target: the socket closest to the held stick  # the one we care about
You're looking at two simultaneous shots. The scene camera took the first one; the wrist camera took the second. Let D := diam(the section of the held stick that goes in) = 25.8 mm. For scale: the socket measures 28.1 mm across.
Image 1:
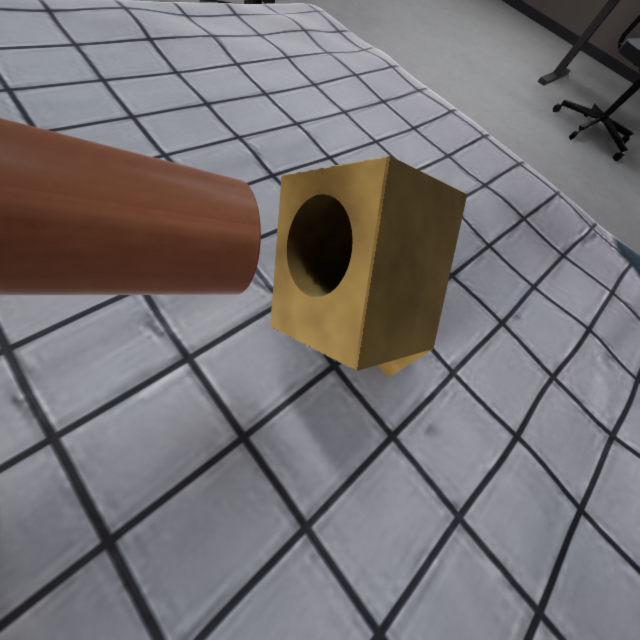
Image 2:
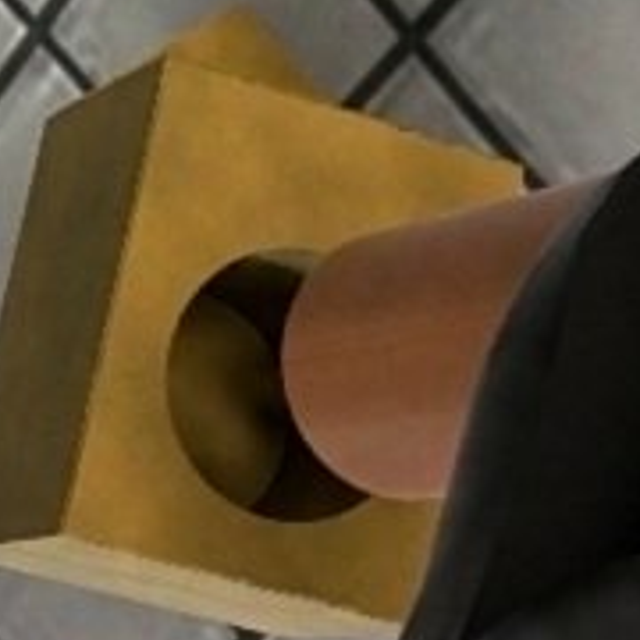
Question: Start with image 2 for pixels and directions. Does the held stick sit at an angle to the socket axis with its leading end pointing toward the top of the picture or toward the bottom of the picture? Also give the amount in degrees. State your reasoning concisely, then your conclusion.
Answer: Leading end at (402, 364)
10 mm back along its center line: (451, 356)
If it were straight, that would be at (446, 353)
The difference has a component of 3.1 px toward the bottom of the picture
At about 10.86 px/mm, that's 3.1 / 10.86 = 0.3 mm
Its tail end leans asin(0.3 / 10) = 2° that way, so its leading end points toward the top of the picture
Final answer: 2° up
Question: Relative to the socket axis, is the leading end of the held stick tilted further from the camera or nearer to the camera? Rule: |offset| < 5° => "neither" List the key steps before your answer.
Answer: If it were straight, the held stick would be seen about 25° from end-on
It's seen about 27° from end-on
Its tail end leans 27 - 25 = 2° further from the camera, so its leading end points nearer to the camera
Final answer: neither
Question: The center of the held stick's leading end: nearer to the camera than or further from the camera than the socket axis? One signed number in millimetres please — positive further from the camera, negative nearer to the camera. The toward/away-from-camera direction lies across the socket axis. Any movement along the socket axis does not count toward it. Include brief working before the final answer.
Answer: Image 2: leading end at (402, 364), socket at (295, 384)
Image 1: leading end at (236, 239), socket at (315, 247)
Let g be the gap along the axis, d the offset away from image 2's camera, and s the offset downward in image 2
s ≈ 0.4 mm
In image 2 it looks 10.4 mm out along the axis: 0.39 g + 0.92 d = 10.4
In image 1 it looks 18.6 mm out along the axis: 0.76 g + 0.58 d + 0.29 s = 18.6
Solving: g = 23.2 mm, d = 1.5 mm
Final answer: 1.5
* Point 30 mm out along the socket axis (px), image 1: (209, 235)
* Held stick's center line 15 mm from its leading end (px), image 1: (165, 231)
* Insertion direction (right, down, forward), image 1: [0.75, -0.08, 0.66]
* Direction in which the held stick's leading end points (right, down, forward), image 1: [0.78, -0.06, 0.62]
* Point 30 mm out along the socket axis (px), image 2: (417, 356)
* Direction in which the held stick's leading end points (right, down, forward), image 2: [-0.41, 0.11, 0.90]
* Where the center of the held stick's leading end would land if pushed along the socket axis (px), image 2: (309, 385)
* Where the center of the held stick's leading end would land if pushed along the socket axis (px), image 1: (312, 248)
